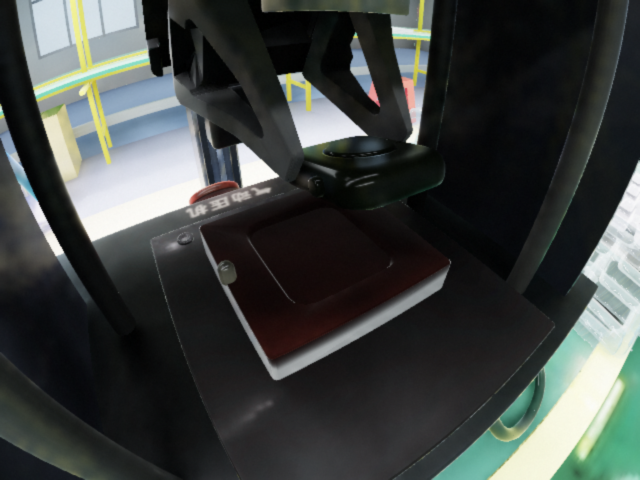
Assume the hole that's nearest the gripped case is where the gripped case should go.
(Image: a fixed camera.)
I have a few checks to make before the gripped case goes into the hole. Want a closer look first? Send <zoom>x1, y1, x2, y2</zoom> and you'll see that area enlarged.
<zoom>150, 50, 540, 440</zoom>
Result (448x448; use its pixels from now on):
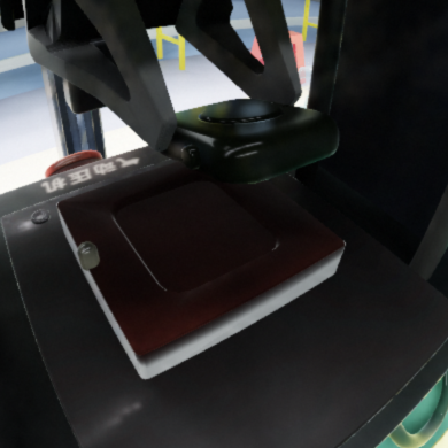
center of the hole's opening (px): (192, 221)
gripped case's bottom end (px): (243, 149)
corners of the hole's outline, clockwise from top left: (102, 204), (209, 168), (292, 239), (168, 300)
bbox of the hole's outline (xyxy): [102, 168, 292, 300]
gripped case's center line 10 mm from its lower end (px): (241, 114)
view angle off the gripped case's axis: 71 degrees
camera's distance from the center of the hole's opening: 13.3 cm
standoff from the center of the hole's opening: 35 mm
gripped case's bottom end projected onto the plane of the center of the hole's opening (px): (235, 241)

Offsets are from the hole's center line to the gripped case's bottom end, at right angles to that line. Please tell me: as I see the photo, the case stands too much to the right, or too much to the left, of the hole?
Too much to the right

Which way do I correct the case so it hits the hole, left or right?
left

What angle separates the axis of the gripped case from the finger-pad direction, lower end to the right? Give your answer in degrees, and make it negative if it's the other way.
0

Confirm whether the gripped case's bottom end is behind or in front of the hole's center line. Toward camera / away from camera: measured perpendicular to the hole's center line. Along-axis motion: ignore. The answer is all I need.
in front

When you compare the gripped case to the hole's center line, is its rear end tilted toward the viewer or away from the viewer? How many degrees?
11 degrees away

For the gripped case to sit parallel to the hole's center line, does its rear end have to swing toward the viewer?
yes

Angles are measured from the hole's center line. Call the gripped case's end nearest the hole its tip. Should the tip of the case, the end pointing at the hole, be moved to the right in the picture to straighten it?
No

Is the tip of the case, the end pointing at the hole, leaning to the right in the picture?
Yes
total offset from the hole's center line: 17 mm
